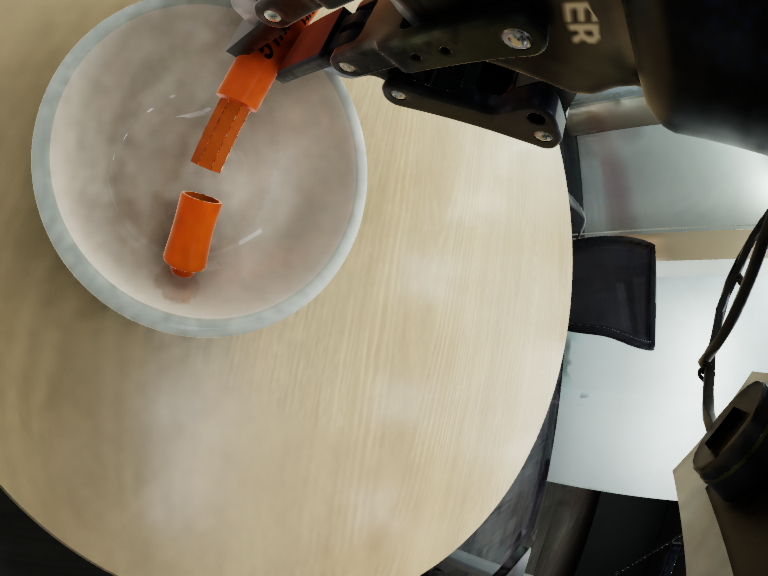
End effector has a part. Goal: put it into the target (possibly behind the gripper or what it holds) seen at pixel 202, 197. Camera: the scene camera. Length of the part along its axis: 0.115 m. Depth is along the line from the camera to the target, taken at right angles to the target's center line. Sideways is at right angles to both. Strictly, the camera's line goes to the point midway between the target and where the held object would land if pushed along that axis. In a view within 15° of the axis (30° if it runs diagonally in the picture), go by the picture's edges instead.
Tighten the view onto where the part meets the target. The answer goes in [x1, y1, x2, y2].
[90, 70, 280, 260]
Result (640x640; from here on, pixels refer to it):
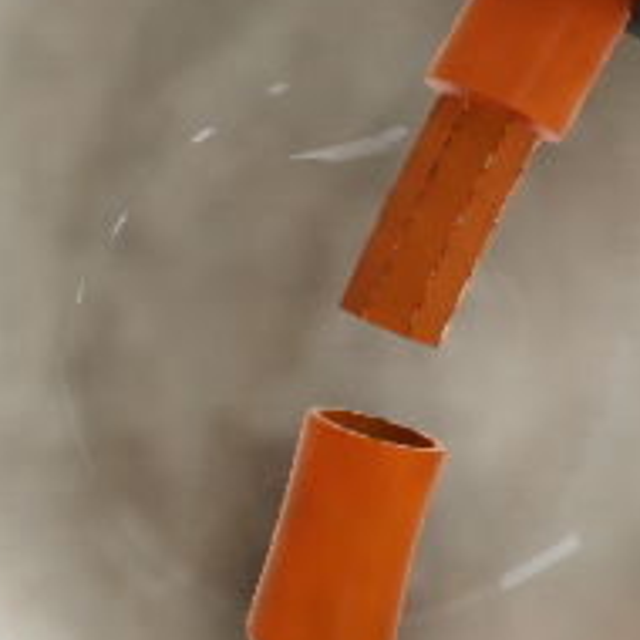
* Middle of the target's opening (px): (377, 428)
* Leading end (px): (389, 327)
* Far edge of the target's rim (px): (379, 419)
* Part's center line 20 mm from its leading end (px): (464, 166)
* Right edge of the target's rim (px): (436, 445)
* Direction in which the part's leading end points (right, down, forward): [-0.45, 0.88, 0.16]
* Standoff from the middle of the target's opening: 11.7 mm

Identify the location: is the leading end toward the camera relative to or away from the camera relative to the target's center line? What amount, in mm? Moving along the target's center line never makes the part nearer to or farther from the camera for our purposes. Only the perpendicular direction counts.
Unclear from this view: somewhere between 6.0 mm toward and 5.0 mm away. I'd look again from closer, or from another side.

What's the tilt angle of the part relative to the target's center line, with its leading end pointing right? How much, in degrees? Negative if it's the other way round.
-5.0

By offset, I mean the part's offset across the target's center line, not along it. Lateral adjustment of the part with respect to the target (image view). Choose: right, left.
Right

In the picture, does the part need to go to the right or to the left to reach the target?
It needs to go to the right.
